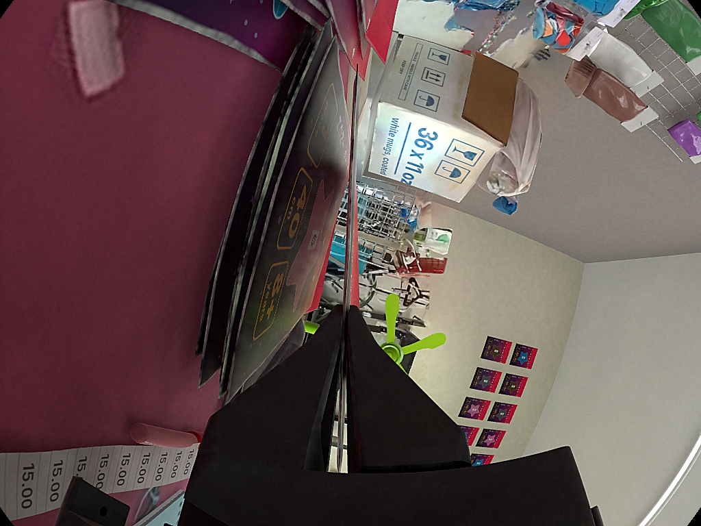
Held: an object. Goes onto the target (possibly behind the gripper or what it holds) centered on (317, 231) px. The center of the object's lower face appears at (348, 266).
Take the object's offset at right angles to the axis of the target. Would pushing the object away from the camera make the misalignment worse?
No

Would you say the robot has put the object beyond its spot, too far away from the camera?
No

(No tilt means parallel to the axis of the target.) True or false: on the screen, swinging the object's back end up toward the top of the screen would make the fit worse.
True

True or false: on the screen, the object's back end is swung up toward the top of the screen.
True

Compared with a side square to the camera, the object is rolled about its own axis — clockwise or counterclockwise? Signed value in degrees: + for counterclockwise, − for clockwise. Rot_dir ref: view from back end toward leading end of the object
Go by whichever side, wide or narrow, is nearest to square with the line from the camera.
+4

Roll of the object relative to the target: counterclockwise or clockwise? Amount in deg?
clockwise, 1°

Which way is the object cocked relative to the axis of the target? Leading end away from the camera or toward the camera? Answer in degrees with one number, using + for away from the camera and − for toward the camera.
-1
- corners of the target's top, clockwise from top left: (340, 37), (353, 166), (311, 306), (230, 405)
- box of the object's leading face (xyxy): [335, 63, 354, 475]
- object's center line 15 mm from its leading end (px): (369, 267)
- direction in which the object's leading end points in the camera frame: [-1.00, -0.05, 0.01]
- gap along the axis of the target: 31 mm
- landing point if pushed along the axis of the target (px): (306, 253)
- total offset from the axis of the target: 26 mm
